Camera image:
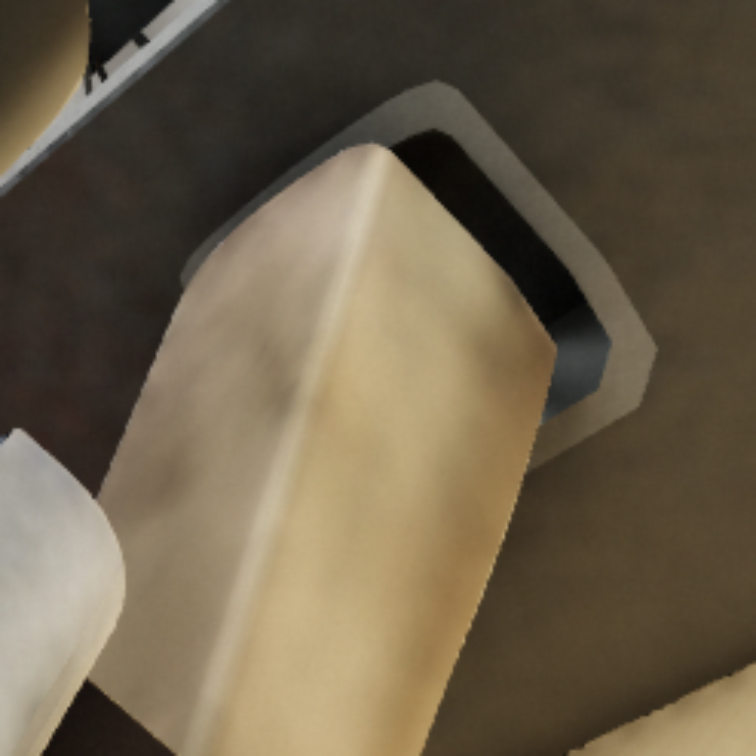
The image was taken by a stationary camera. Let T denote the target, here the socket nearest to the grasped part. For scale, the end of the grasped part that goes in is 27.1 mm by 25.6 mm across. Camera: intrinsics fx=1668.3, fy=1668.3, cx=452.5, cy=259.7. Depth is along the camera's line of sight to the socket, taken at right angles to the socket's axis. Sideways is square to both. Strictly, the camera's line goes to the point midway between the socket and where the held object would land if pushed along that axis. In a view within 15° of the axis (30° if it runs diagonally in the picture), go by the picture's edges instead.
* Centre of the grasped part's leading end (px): [393, 293]
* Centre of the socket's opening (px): [424, 317]
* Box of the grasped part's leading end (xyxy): [242, 143, 546, 426]
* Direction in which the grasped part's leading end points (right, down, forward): [0.25, -0.52, 0.82]
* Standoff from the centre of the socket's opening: 1.4 mm
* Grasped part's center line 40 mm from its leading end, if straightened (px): [247, 595]
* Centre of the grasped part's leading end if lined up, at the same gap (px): [421, 326]
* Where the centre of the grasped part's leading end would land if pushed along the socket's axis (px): [397, 285]
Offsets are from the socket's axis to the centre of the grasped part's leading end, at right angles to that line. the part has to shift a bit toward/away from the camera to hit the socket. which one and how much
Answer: away, 1.8 mm
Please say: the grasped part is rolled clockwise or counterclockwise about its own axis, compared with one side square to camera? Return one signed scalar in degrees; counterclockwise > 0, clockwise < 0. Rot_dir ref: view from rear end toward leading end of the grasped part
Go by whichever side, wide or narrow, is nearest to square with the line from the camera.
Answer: -24
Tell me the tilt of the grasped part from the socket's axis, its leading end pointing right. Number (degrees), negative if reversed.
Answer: 1
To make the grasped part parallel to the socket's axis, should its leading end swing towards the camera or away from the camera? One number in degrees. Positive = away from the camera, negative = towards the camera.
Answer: 4
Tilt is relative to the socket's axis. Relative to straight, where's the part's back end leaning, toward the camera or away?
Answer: It's leaning away from the camera.
